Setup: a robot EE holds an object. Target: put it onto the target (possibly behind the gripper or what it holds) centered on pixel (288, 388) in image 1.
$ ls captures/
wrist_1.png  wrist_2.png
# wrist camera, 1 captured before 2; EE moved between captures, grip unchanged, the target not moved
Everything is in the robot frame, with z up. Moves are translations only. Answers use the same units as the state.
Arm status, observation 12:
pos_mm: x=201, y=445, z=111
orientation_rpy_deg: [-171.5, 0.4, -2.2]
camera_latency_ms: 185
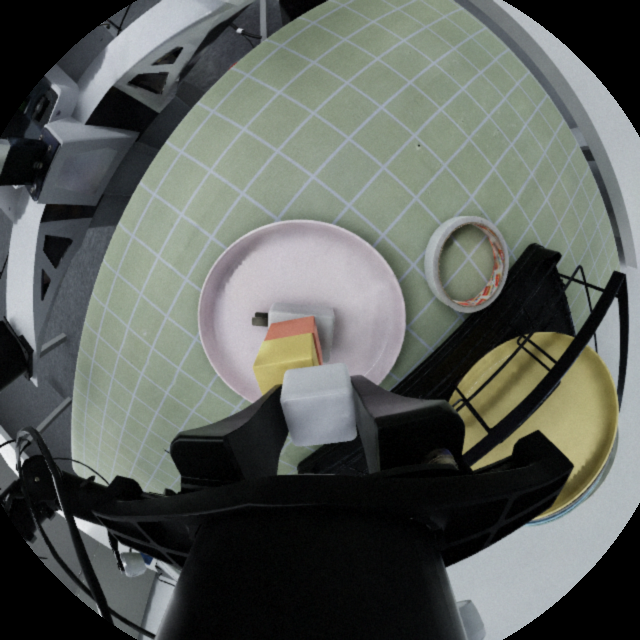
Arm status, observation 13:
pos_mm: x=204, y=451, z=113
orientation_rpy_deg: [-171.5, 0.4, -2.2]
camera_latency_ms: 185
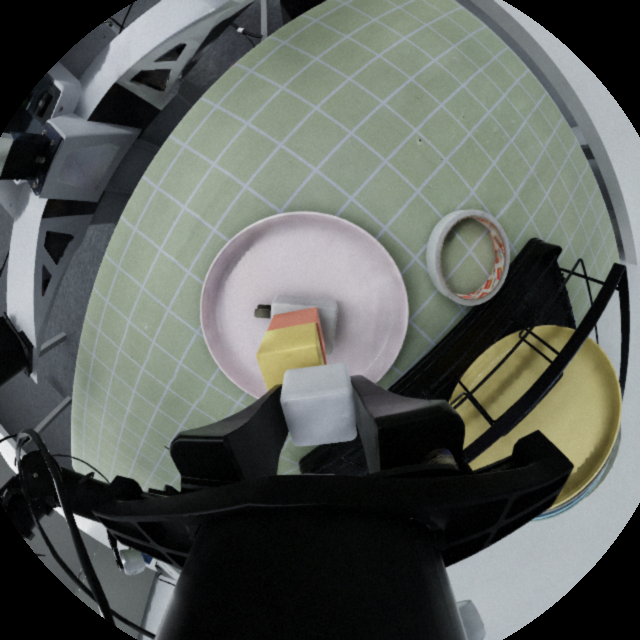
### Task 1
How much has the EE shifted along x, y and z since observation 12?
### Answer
x=3, y=6, z=2
